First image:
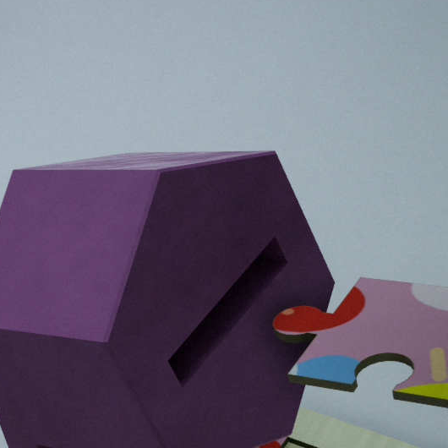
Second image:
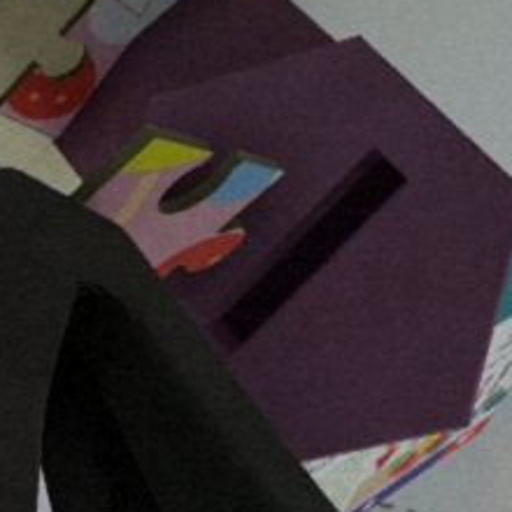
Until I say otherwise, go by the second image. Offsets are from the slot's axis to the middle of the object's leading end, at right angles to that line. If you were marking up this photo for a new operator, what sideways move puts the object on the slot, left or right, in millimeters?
Right, 9.0 mm
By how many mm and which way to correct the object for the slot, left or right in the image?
9.0 mm right
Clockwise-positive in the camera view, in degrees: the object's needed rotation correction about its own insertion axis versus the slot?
-6.6°
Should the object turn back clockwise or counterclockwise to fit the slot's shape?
counterclockwise
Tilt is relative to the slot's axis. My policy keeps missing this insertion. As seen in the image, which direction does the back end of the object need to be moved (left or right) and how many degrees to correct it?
Right, 13.3 degrees
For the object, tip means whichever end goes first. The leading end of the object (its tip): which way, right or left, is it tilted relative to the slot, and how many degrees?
Right, 13.3°
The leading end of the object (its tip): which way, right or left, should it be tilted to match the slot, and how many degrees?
Left, 13.3°
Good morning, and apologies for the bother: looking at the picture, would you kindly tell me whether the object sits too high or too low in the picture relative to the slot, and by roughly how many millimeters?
Too high, by 1.1 mm
